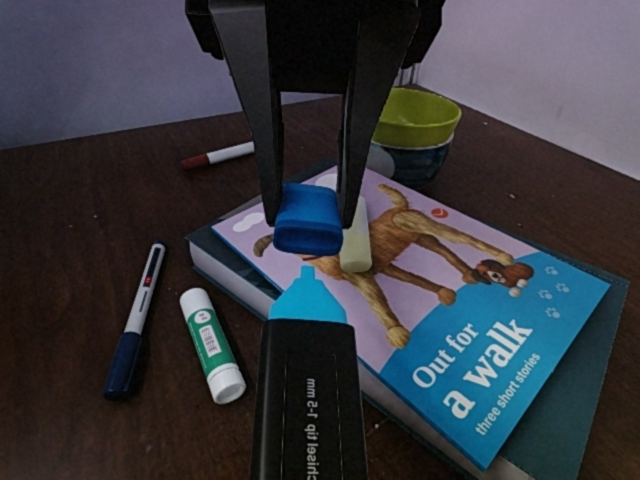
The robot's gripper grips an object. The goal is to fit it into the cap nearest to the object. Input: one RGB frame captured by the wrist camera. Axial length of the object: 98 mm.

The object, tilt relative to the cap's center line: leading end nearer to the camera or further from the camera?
nearer
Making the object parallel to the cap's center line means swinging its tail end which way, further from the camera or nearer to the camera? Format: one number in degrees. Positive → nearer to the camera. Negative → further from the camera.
6
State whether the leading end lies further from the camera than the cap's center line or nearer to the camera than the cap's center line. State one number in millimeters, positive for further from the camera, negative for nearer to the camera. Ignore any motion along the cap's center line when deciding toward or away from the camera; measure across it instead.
-4
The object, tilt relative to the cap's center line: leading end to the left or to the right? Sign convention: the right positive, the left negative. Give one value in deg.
0
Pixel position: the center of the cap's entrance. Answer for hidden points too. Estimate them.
(308, 242)
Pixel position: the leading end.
(307, 265)
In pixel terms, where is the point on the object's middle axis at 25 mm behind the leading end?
(307, 331)
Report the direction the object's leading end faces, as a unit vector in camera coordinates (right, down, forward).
[-0.03, -0.72, 0.69]
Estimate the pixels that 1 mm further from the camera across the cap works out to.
2.0
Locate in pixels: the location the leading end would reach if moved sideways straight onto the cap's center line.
(307, 275)
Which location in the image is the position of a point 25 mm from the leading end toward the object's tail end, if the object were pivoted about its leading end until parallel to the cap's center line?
(307, 326)
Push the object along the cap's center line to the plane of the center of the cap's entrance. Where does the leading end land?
(307, 233)
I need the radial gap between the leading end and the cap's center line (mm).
4
